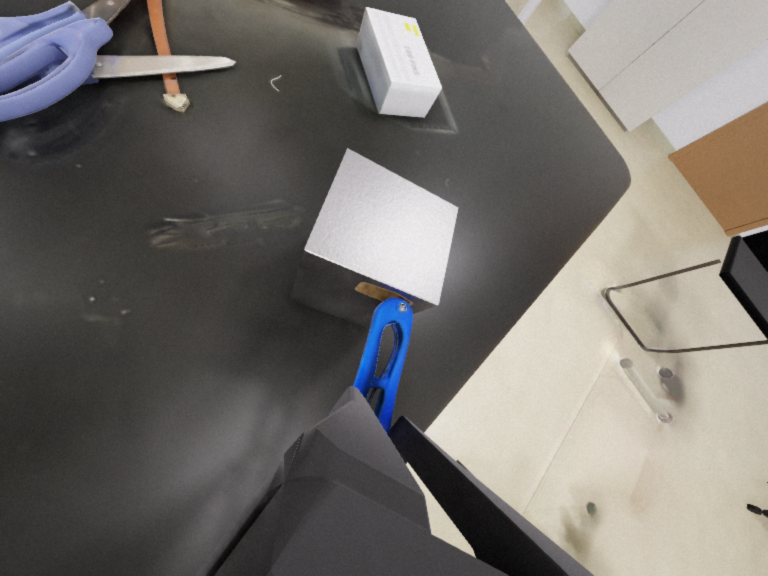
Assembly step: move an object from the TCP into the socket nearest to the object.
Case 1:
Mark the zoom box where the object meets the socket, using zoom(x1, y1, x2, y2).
zoom(270, 240, 470, 440)
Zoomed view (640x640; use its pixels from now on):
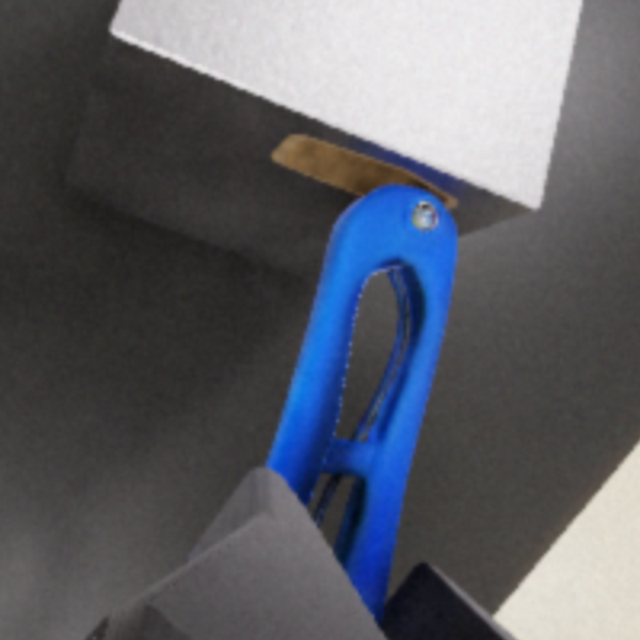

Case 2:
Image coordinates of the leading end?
(410, 191)

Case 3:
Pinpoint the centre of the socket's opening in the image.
(367, 177)

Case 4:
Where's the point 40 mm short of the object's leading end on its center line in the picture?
(336, 476)

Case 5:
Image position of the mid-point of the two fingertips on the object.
(320, 555)

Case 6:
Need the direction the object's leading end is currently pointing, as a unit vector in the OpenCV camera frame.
[0.26, -0.91, 0.34]

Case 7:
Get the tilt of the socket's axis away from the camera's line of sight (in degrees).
70°

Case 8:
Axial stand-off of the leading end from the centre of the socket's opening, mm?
1.3 mm

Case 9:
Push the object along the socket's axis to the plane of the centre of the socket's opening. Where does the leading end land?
(412, 183)

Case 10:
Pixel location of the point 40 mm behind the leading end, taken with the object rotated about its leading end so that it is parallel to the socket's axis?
(336, 476)

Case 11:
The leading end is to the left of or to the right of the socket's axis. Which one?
right

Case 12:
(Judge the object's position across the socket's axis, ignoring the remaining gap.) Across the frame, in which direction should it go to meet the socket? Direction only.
left

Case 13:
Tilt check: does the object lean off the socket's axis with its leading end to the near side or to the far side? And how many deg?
near side, 1°
